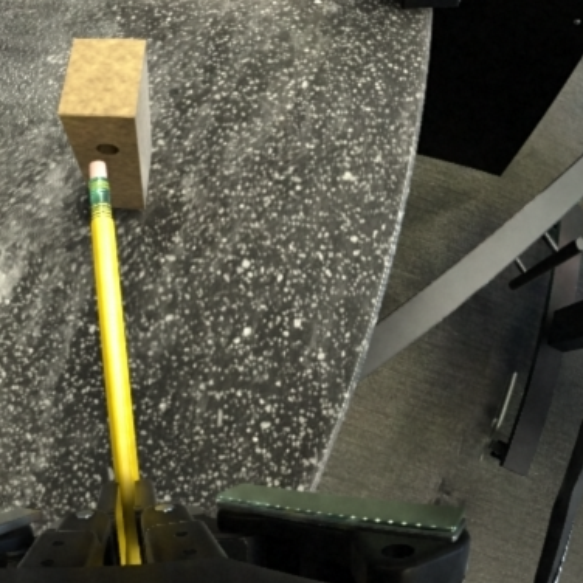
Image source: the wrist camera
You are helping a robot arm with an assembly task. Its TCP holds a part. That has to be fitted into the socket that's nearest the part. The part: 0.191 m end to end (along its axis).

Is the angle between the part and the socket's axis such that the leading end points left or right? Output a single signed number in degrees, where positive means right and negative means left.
-11
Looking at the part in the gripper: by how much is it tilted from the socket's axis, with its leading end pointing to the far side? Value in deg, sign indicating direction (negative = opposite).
5
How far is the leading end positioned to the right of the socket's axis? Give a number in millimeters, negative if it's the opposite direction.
-3
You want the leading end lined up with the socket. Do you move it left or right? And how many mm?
right, 3 mm
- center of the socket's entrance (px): [107, 149]
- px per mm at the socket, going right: 2.6
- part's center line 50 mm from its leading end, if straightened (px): [79, 292]
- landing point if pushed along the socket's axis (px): [99, 146]
